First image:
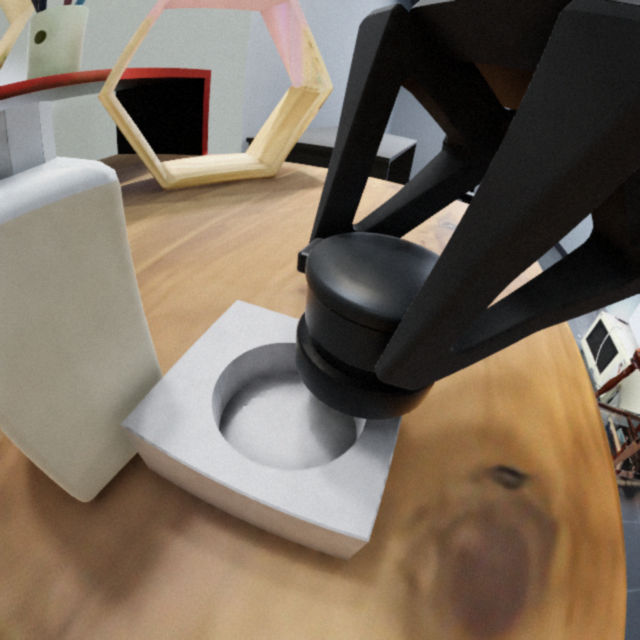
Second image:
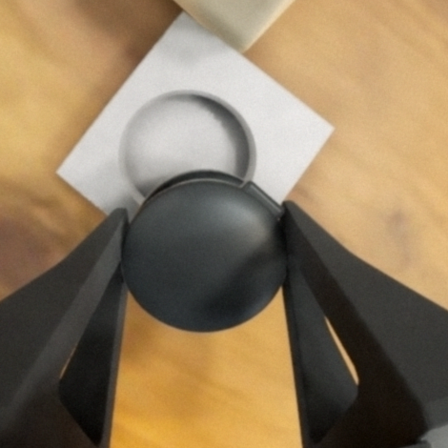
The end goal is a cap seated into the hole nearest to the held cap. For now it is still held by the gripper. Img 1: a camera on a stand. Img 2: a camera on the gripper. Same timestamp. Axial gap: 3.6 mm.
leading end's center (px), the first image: (364, 362)
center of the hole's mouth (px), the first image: (290, 397)
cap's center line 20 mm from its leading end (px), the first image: (378, 311)
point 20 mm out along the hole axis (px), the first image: (293, 346)
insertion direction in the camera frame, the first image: [-0.11, 0.78, 0.62]
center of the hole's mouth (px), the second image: (187, 157)
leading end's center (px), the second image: (204, 233)
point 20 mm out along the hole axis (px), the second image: (188, 161)
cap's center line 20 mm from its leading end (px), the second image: (207, 250)
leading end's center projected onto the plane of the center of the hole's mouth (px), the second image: (203, 231)
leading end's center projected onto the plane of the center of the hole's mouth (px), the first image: (362, 370)

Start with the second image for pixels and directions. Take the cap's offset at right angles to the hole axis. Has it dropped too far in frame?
Yes

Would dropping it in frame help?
No

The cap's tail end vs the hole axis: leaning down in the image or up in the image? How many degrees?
0.3° up
